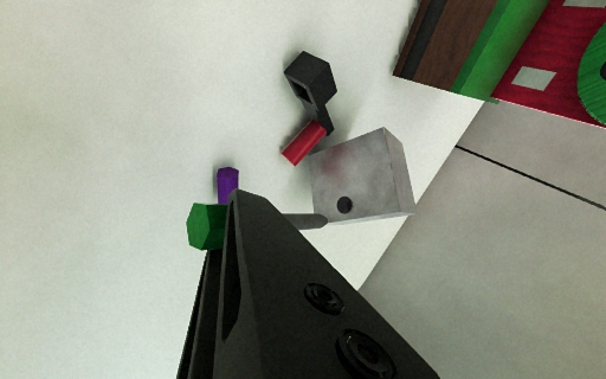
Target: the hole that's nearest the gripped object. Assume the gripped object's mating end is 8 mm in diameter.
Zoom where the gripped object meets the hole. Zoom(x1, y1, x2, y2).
zoom(260, 170, 380, 290)
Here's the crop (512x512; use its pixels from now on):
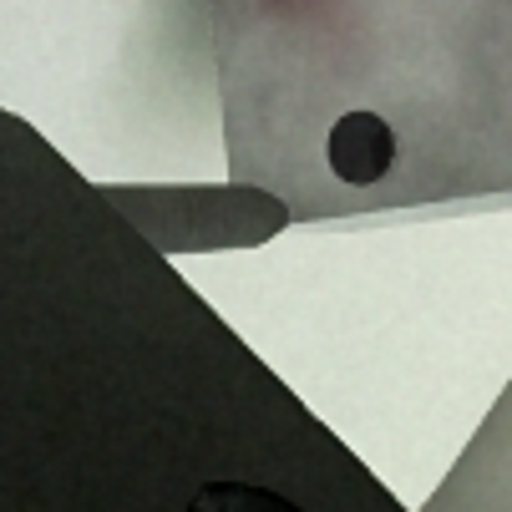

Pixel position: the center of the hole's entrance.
(359, 147)

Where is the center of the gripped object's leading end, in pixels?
(275, 215)

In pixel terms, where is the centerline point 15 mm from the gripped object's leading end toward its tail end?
(203, 218)

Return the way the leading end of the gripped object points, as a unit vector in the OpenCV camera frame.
[0.64, 0.08, 0.77]

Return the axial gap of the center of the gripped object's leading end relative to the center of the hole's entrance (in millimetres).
20.1

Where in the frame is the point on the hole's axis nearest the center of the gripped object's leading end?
(283, 138)

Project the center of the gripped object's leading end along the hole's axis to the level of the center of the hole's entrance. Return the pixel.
(353, 216)

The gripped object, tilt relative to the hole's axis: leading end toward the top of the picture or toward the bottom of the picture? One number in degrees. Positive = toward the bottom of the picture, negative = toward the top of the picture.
-2

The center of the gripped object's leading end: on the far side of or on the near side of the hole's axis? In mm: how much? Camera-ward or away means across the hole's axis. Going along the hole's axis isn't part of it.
0.5 mm to the far side

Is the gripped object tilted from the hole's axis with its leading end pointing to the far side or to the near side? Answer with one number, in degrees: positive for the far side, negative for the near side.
0
